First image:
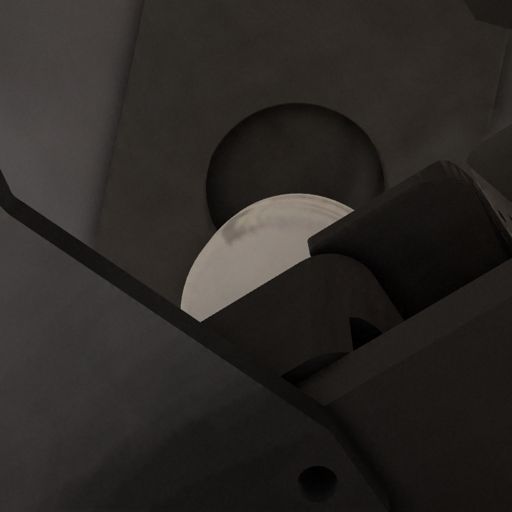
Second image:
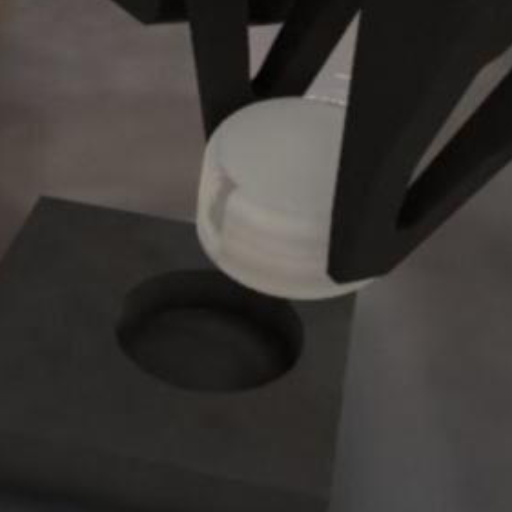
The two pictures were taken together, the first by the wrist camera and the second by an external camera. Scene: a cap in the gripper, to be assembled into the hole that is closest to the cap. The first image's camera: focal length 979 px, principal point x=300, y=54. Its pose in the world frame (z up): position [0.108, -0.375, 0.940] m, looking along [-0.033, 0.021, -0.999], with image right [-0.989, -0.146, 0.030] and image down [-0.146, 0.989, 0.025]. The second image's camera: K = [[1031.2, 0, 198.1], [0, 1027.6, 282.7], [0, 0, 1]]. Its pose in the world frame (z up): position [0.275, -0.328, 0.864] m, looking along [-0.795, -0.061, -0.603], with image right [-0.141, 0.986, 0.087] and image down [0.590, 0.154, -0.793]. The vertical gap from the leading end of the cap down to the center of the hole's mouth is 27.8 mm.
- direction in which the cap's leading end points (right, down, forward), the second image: [-0.04, 0.68, 0.73]
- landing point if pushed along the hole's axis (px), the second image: x=278, y=330
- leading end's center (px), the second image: x=296, y=229
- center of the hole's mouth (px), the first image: x=296, y=196
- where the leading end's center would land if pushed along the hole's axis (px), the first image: x=296, y=263

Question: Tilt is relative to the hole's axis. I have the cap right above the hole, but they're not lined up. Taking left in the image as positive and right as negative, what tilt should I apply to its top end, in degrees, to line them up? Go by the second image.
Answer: -2°

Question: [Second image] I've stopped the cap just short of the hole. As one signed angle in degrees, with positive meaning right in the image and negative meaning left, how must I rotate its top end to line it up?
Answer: 2°

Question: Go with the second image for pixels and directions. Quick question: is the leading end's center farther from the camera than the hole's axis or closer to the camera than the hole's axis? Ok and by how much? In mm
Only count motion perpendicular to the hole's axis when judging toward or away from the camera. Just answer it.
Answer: 2.0 mm farther

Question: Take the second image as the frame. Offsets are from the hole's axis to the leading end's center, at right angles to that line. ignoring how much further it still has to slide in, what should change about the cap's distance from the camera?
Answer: make it closer
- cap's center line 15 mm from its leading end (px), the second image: x=304, y=174
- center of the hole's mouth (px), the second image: x=209, y=326

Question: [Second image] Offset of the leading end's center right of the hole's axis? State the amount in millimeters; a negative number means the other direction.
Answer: 15.4

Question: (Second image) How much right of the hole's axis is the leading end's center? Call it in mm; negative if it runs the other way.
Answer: 15.4

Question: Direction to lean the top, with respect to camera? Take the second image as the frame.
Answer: Away from the camera.
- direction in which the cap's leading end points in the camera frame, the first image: [0.14, 0.03, 0.99]
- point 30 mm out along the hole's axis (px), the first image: x=300, y=222
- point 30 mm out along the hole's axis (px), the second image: x=223, y=215
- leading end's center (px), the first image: x=300, y=297

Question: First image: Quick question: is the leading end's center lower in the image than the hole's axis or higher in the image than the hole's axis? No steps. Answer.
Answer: lower
